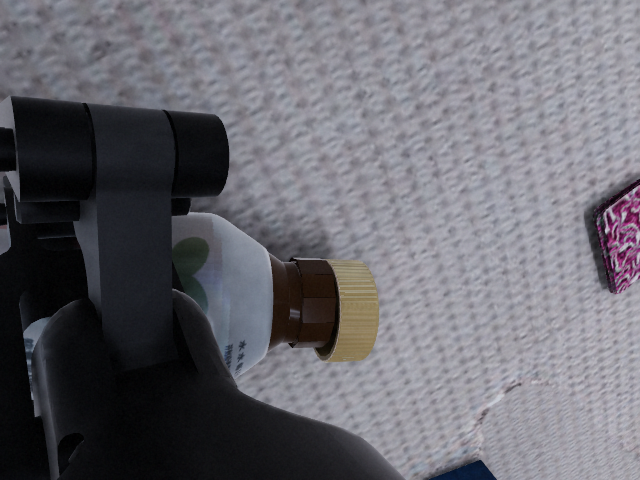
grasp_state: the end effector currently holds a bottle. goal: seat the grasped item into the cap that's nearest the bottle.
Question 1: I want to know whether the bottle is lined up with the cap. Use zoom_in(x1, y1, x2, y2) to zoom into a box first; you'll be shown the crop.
zoom_in(180, 200, 370, 390)
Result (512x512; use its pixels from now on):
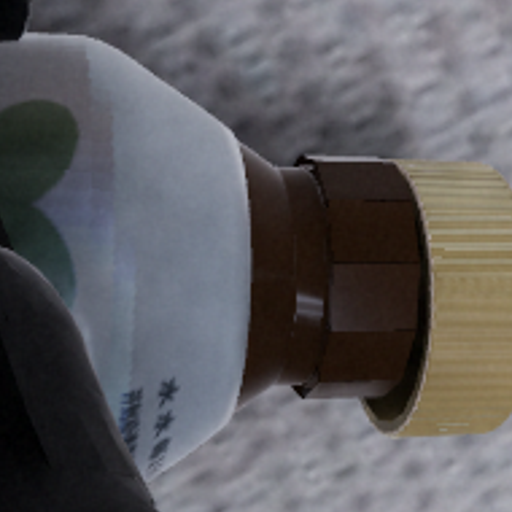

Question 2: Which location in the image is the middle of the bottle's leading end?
[380, 274]

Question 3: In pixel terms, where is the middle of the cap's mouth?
[383, 295]

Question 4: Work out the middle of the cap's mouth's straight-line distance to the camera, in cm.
16.8 cm

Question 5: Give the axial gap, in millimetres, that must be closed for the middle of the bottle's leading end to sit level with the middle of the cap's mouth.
1.1 mm

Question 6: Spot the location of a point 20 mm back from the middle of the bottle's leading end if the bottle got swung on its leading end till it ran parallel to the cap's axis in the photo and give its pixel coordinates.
[237, 274]

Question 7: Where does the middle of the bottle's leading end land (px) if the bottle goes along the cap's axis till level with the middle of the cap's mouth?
[387, 274]

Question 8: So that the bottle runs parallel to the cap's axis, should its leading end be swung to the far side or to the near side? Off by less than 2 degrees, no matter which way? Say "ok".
ok

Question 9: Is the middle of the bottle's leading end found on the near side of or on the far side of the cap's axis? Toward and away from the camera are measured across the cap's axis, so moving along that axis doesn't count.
Near side

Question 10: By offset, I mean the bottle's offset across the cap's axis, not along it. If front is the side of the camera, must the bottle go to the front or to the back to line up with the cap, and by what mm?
To the back, 2.0 mm.
